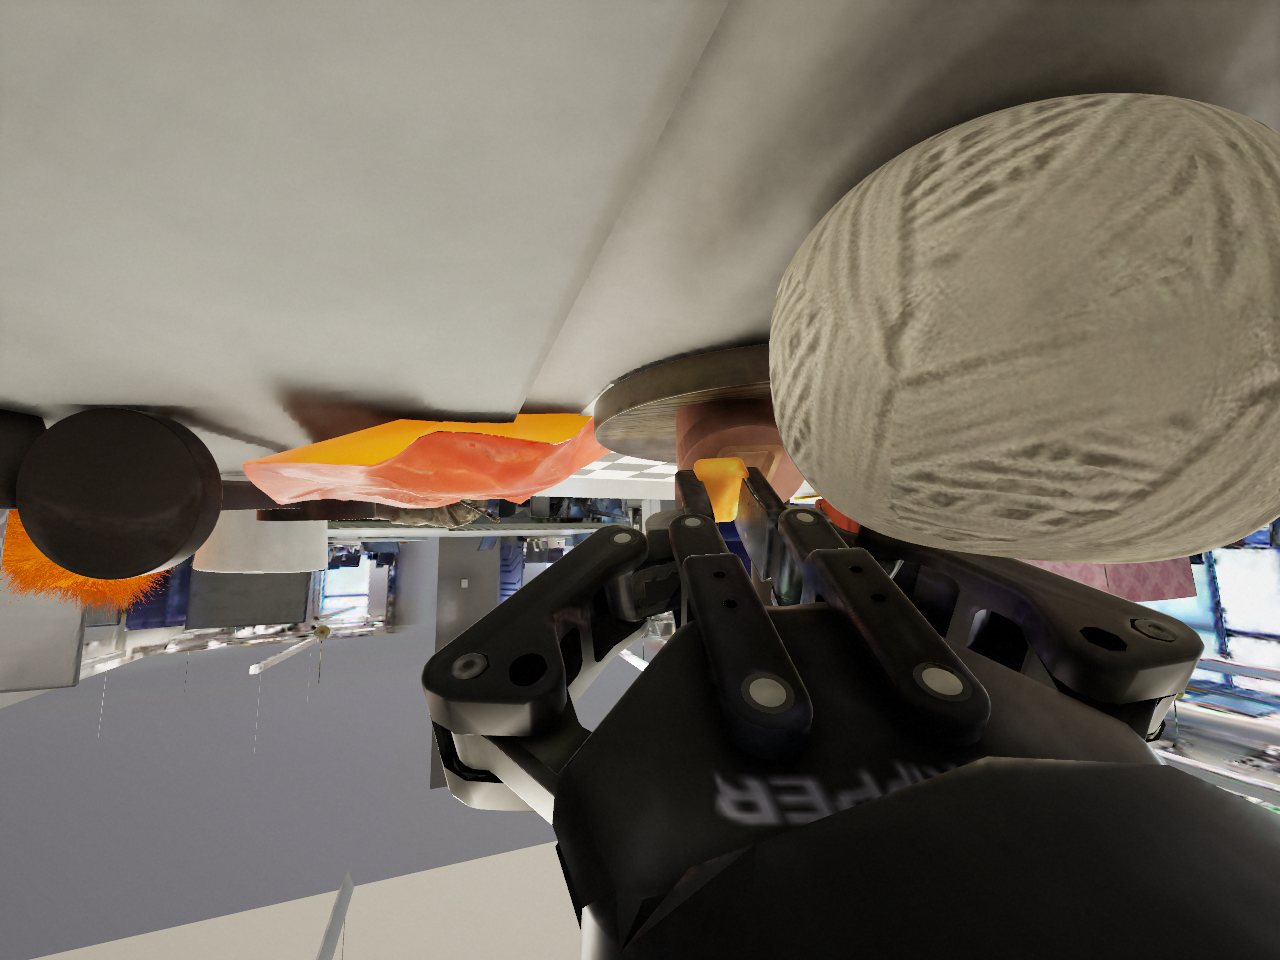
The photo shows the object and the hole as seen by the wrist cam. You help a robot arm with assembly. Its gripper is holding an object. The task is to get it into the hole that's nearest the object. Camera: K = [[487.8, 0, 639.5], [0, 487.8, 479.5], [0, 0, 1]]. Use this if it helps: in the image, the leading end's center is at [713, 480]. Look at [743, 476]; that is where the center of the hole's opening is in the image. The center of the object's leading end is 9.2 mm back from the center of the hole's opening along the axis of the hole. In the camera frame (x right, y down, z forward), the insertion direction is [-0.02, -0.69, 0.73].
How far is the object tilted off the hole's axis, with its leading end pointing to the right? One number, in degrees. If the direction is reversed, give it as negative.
-3
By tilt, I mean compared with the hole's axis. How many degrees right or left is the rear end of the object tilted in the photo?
3° right.
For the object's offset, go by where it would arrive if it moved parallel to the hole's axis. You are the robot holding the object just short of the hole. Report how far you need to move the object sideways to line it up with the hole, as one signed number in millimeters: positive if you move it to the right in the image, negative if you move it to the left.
+10 mm
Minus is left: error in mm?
-10 mm
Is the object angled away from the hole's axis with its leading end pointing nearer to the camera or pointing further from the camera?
further
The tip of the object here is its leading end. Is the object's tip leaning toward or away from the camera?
It's leaning away from the camera.
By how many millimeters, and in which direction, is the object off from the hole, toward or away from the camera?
10 mm toward the camera
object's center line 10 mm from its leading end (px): [718, 498]
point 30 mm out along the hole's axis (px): [758, 538]
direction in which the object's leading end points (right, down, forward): [-0.04, -0.60, 0.80]
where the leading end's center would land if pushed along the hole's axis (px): [710, 462]
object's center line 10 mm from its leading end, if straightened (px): [717, 500]
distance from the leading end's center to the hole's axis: 14 mm
